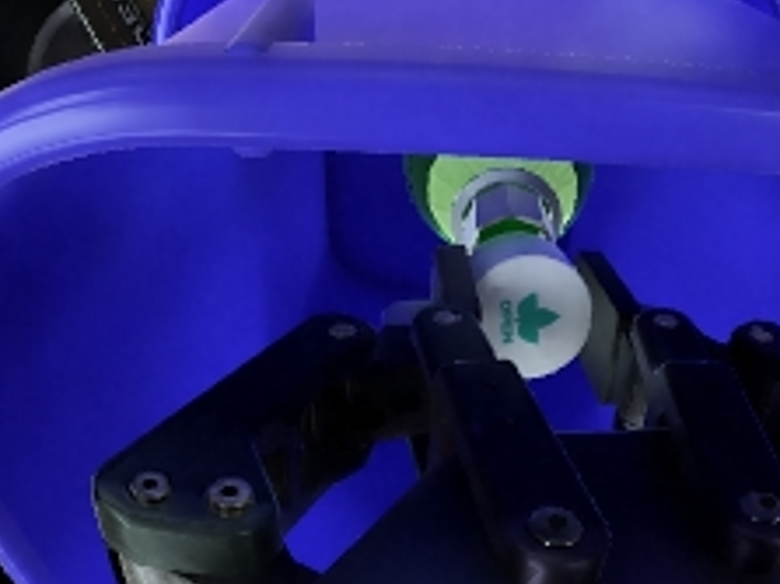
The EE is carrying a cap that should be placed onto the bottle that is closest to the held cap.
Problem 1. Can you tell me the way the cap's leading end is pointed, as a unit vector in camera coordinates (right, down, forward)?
[0.00, -0.20, 0.98]

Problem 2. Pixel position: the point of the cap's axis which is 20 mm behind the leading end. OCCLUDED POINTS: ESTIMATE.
(529, 318)

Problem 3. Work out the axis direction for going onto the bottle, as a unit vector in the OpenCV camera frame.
[0.07, -0.46, 0.89]

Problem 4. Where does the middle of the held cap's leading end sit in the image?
(515, 290)

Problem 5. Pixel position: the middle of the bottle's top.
(510, 254)

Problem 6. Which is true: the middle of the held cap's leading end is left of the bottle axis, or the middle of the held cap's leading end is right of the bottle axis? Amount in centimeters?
Right, 0.01 cm

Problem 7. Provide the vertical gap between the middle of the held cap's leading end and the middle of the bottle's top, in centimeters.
1.36 cm

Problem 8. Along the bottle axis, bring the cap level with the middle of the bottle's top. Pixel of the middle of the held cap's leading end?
(512, 261)

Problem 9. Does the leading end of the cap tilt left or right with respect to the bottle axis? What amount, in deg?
Left, 7°

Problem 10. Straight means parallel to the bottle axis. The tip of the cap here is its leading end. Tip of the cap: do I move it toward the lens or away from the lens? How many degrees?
Toward the lens, 15°

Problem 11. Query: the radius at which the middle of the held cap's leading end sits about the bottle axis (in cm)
0.23 cm
